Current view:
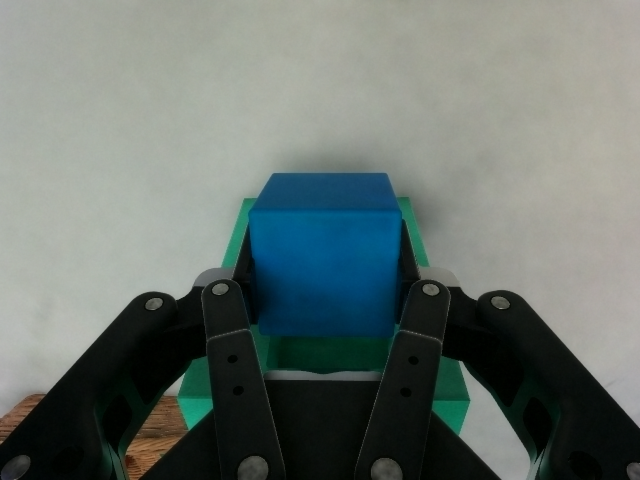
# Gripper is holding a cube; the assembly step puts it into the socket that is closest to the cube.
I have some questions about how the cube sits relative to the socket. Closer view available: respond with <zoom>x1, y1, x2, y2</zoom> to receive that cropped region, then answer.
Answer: <zoom>160, 70, 490, 400</zoom>
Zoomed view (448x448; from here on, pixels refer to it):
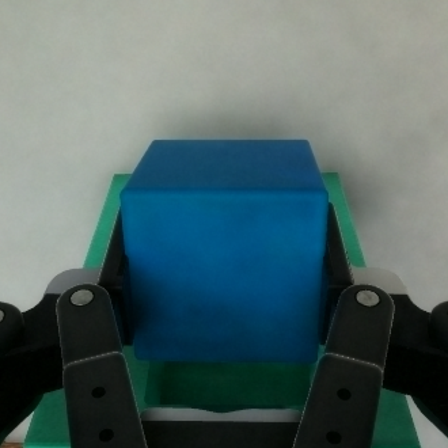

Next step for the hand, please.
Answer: Tilt the cube's tail end 12° closer to the camera, pivoting on its leading end. Shift the cube 2 mm right. Then push it straight in.

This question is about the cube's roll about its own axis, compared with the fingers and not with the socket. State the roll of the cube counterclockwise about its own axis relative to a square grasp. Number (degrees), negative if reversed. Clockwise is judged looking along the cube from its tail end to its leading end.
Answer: -1

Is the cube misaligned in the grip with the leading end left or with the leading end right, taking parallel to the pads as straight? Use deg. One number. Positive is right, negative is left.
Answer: 0

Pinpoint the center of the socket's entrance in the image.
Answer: [236, 335]

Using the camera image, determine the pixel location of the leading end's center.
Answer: [228, 314]

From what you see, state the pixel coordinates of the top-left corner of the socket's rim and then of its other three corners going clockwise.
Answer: [162, 281], [309, 281], [330, 405], [143, 404]

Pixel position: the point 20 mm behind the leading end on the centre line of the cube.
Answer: [227, 257]

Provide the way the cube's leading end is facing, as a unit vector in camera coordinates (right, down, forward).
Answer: [0.02, 0.91, 0.40]

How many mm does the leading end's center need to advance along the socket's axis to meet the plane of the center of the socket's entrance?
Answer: 9 mm

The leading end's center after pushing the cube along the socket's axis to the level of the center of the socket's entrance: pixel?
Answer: [228, 335]
